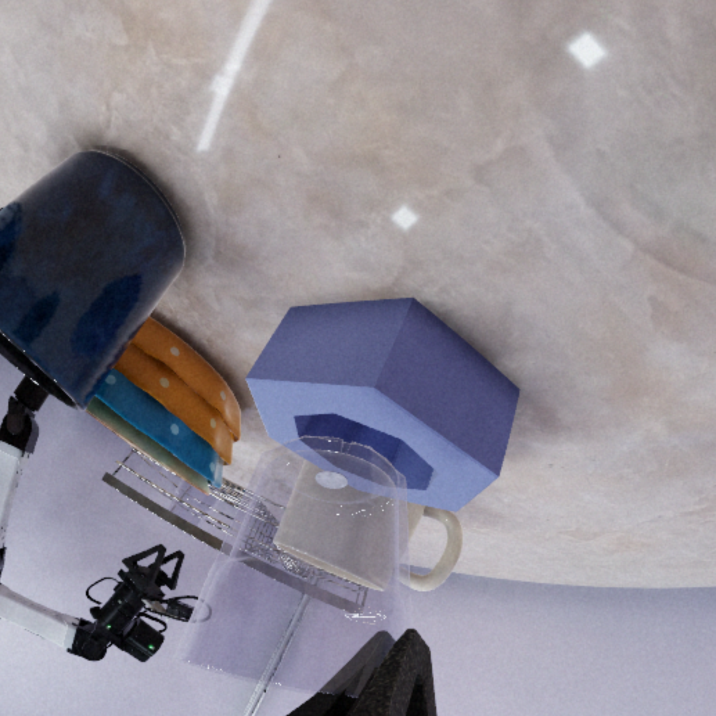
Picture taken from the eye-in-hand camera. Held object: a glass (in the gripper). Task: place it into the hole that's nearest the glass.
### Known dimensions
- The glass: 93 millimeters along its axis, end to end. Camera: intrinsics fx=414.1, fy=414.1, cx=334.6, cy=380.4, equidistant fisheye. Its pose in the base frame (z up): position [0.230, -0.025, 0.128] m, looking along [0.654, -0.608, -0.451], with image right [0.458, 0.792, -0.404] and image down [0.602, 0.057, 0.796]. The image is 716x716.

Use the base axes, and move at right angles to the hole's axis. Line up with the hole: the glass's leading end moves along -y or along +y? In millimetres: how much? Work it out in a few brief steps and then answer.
Move right ≈ 8.9 mm, along [0.58, 0.81, 0.00]
Move farther from the camera ≈ -1.6 mm, along [0.81, -0.58, 0.00]
y: 8.9 × 0.81 + -1.6 × -0.58 = 8.1 mm
So: +y, 8.1 mm
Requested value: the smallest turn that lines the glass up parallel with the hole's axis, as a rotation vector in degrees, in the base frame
[20, 6, 0]
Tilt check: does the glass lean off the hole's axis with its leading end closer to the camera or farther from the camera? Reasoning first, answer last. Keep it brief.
If it were straight, the glass would be seen about 75° from end-on
It's seen about 59° from end-on
Its rear end leans 75 - 59 = 16° closer to the camera, so its leading end points farther from the camera
So: Farther
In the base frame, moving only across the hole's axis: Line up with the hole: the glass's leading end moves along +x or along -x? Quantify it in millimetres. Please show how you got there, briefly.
Move right ≈ 8.9 mm, along [0.58, 0.81, 0.00]
Move farther from the camera ≈ -1.6 mm, along [0.81, -0.58, 0.00]
x: 8.9 × 0.58 + -1.6 × 0.81 = 3.9 mm
So: +x, 3.9 mm
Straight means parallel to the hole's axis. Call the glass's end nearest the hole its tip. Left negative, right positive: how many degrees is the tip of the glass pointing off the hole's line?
-13°
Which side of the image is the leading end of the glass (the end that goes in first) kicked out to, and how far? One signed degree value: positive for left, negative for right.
13°
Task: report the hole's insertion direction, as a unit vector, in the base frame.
[0.00, 0.00, -1.00]
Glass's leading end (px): [332, 475]
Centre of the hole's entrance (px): [363, 455]
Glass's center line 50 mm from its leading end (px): [312, 583]
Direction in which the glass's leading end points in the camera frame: [0.15, -0.71, 0.69]
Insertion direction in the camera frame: [0.40, -0.80, 0.45]
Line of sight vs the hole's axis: 71 deg
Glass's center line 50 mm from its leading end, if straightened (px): [283, 578]
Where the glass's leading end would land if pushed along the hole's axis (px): [344, 448]
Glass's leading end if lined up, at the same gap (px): [351, 482]
